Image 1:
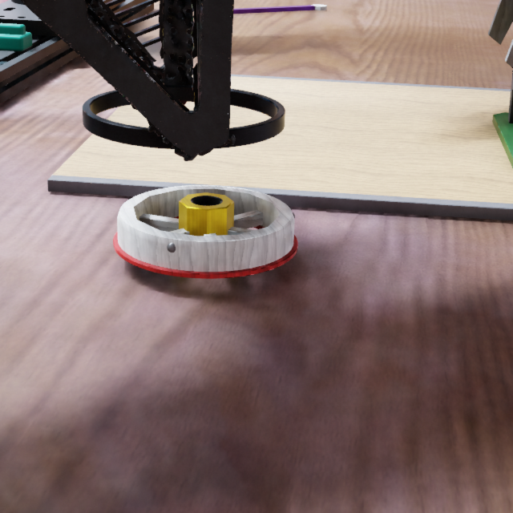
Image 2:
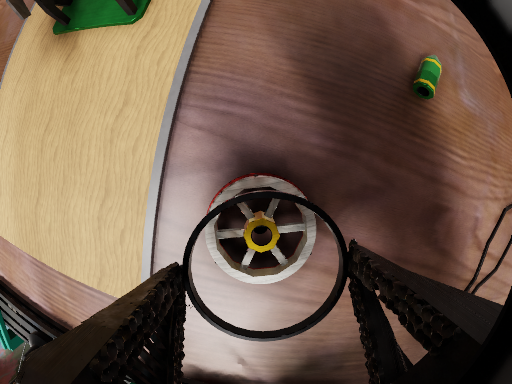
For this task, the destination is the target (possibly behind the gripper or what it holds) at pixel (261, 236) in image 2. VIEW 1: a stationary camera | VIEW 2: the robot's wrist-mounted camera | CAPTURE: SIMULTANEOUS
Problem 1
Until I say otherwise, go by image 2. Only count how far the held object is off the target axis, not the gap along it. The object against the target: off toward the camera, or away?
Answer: away

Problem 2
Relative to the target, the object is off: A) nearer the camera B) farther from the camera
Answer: B

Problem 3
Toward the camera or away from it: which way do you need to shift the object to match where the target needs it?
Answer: Toward
